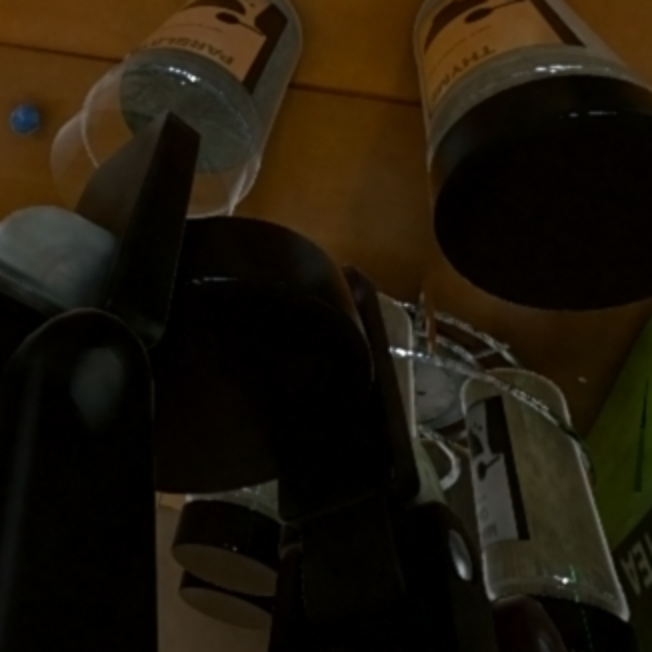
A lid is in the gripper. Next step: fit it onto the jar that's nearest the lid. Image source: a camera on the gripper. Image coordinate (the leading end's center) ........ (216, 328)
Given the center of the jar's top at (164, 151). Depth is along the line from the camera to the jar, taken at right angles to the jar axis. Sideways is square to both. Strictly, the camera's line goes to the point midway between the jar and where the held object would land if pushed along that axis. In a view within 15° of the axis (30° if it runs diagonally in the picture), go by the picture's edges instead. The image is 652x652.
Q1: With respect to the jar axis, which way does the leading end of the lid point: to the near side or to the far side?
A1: far side

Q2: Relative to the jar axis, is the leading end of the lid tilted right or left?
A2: left

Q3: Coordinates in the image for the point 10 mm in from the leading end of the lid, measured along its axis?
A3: (217, 386)

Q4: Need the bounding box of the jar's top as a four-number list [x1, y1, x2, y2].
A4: [79, 67, 254, 220]

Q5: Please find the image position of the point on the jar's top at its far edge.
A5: (141, 209)

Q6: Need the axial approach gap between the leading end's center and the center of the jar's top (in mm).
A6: 38.7 mm

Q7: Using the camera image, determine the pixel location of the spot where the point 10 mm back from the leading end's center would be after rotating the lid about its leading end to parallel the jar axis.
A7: (195, 390)

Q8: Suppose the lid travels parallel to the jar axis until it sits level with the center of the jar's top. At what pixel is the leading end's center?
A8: (266, 177)
